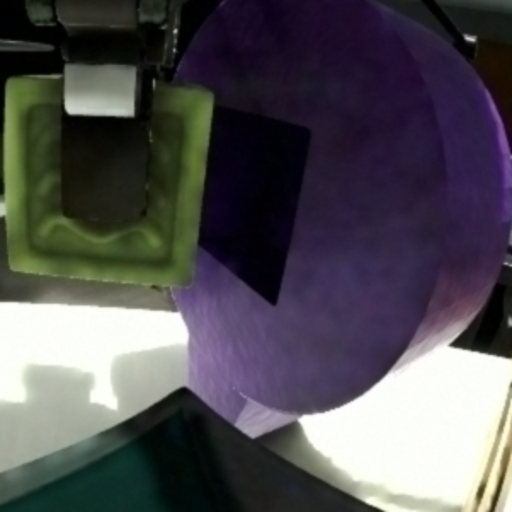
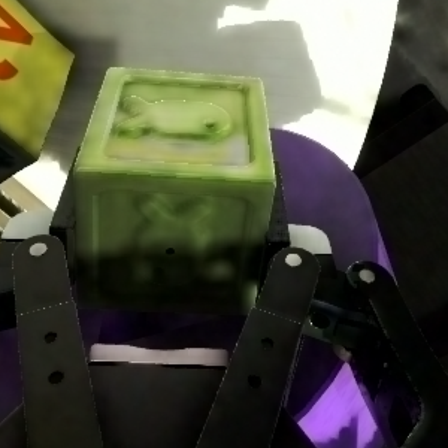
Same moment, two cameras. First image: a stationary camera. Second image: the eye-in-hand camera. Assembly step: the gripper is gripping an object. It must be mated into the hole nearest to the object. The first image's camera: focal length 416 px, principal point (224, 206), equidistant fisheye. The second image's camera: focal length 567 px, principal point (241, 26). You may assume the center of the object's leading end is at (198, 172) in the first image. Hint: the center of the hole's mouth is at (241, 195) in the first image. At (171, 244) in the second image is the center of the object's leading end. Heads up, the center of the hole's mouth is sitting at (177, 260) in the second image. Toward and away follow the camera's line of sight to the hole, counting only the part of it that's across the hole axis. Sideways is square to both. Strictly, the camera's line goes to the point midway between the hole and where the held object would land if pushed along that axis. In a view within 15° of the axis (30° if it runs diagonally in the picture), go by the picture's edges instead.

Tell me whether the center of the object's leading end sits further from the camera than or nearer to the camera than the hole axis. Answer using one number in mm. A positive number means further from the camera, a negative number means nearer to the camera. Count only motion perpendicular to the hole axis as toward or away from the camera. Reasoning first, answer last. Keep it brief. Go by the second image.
The second image: leading end at (171, 244), hole at (177, 260)
The first image: leading end at (198, 172), hole at (241, 195)
Let g be the gap along the axis, d the offset away from the second image's camera, and s the offset to the right in the second image
s ≈ 0.9 mm
In the second image it looks 5.2 mm out along the axis: 0.72 g + 0.69 d = 5.2
In the first image it looks -7.7 mm across the axis (down is positive): 0.99 d + 0.14 s = -7.7
Solving: g = 14.8 mm, d = -7.9 mm
Answer: -7.9
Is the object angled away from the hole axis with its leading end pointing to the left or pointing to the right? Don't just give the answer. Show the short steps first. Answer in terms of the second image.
Leading end at (171, 244)
50 mm back along its center line: (180, 126)
If it were straight, that would be at (109, 137)
The difference has a component of 66.0 px to the right
At about 3.35 px/mm, that's 66.0 / 3.35 = 19.7 mm
Its tail end leans asin(19.7 / 50) = 23° that way, so its leading end points to the left
Answer: Left
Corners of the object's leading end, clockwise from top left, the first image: (203, 85), (215, 91), (193, 290), (188, 223)
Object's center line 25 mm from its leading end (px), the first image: (120, 166)
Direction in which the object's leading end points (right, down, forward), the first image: [0.99, 0.08, 0.14]
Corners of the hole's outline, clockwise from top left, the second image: (120, 222), (244, 186), (251, 308), (96, 350)
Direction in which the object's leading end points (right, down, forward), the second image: [-0.11, 0.89, 0.44]
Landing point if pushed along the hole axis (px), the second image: (187, 272)
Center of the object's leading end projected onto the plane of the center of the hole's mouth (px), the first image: (237, 173)
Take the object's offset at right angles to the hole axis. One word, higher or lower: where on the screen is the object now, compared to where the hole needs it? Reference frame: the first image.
higher
